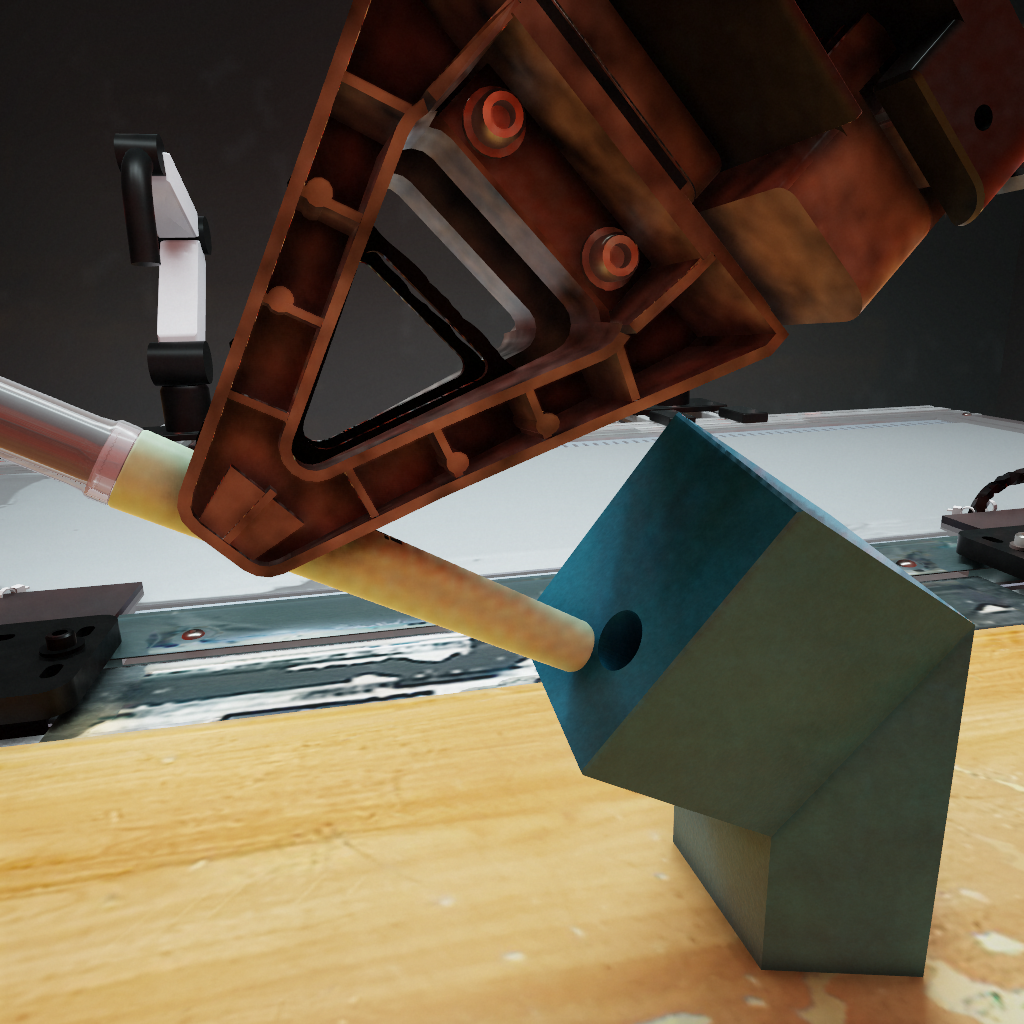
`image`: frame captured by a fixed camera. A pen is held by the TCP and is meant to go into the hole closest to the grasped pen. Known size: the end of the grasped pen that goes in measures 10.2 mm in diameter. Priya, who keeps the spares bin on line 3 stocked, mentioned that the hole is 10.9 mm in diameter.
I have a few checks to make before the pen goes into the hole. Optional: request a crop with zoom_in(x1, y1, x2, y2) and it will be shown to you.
zoom_in(400, 500, 690, 790)
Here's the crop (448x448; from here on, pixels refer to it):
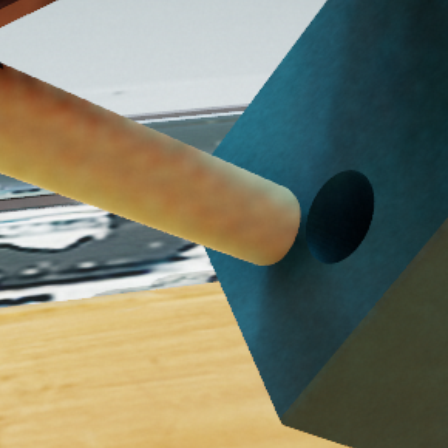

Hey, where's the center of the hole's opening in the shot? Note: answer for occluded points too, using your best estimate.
(339, 216)

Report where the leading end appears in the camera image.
(279, 229)

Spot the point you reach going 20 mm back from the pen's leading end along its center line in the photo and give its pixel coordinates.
(132, 170)

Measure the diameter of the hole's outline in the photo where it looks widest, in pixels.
98

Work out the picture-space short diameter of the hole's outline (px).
62

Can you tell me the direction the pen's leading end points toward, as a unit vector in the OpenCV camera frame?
[0.84, 0.39, 0.39]

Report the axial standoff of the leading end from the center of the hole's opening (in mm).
2.1

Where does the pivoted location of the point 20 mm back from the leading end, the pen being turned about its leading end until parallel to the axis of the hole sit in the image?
(140, 169)

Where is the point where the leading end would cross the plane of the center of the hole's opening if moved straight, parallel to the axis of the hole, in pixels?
(293, 235)

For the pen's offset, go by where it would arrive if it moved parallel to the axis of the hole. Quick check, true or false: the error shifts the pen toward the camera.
False

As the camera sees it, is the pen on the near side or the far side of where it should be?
the far side

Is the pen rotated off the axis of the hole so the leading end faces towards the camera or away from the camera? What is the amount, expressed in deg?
5° towards

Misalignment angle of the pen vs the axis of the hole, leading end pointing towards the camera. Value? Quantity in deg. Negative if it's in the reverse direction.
5

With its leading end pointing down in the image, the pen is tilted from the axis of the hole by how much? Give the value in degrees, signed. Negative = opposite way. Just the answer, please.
-1

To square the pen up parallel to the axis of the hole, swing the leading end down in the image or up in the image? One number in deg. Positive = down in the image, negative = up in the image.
1
